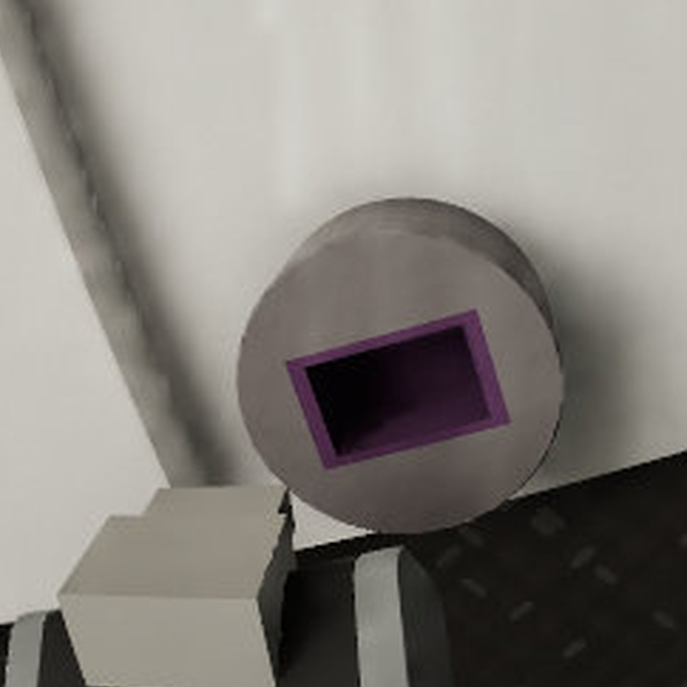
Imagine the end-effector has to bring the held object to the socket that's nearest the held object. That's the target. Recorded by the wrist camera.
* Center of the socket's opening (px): (397, 393)
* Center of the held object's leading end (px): (227, 515)
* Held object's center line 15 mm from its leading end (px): (194, 585)
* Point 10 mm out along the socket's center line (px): (391, 422)
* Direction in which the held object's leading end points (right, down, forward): [0.13, -0.28, 0.95]
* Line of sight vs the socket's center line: 23°
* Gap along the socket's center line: 27 mm
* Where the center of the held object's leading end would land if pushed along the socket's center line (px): (272, 425)
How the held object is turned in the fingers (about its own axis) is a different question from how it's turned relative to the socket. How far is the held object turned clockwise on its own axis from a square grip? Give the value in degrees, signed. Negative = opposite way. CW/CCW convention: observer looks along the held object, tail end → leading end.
12
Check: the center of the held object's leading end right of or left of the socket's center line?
Left
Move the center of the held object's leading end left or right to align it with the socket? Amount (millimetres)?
16 mm right
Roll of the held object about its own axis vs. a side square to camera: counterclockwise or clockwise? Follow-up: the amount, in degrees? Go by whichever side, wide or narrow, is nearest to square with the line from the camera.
31° counterclockwise
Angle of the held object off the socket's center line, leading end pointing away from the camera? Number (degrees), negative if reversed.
-1
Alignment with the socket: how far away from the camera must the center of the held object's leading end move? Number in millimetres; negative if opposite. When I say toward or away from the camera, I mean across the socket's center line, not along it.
-12
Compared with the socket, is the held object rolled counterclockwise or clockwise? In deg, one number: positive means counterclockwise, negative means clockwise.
-12
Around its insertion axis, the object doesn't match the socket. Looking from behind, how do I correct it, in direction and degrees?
Counter-clockwise by 12°
